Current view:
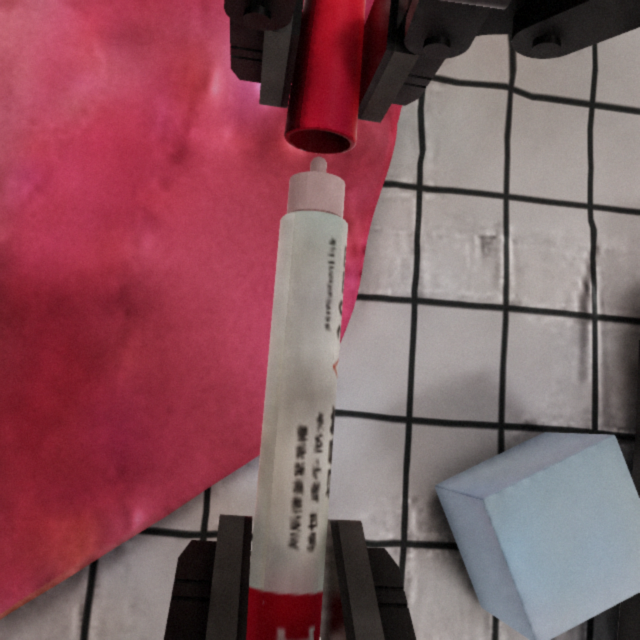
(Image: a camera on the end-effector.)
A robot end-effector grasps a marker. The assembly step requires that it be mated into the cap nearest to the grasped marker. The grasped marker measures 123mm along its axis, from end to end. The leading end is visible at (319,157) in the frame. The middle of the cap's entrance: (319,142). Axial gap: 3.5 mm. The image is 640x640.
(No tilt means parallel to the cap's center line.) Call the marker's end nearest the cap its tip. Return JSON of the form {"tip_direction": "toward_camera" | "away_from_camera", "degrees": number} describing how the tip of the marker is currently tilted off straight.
{"tip_direction": "away_from_camera", "degrees": 4}

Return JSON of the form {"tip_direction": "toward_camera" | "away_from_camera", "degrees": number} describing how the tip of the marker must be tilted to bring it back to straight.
{"tip_direction": "toward_camera", "degrees": 4}

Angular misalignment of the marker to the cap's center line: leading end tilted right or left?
left
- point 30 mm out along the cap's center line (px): (305,271)
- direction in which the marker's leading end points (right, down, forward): [0.07, -0.98, 0.19]
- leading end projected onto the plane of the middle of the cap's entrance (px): (321,142)
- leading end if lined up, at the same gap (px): (318,157)
